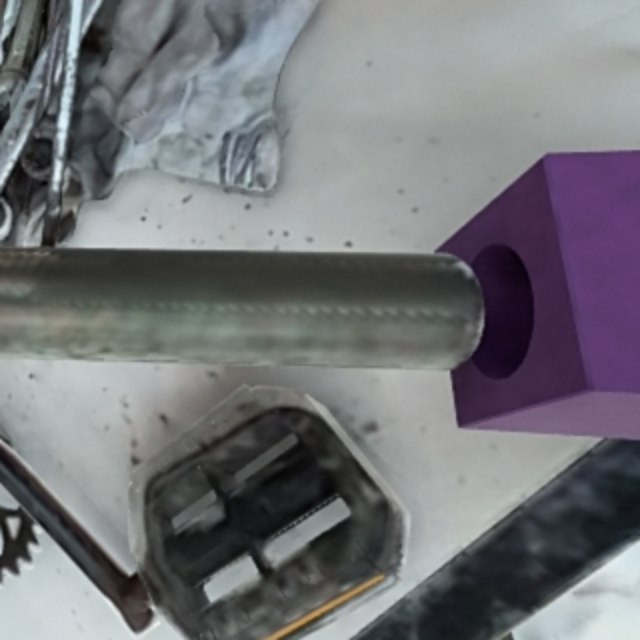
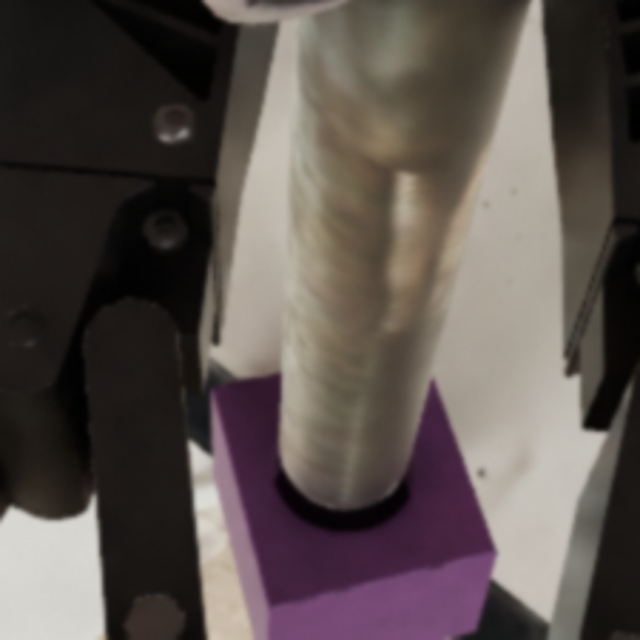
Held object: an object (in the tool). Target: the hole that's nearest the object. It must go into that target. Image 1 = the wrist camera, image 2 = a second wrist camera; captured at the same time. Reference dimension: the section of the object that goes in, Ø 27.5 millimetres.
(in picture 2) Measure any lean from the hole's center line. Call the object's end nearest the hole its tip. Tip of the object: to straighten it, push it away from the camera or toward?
Toward
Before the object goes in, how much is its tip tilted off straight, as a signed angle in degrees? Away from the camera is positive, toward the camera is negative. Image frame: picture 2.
+11.5°
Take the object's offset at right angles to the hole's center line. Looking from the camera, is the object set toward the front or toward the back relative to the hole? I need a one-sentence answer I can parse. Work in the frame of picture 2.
It is set toward the front.
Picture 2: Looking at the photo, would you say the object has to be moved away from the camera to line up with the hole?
Yes
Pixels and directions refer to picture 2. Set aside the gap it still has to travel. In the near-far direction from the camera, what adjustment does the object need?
Move it farther from the camera.
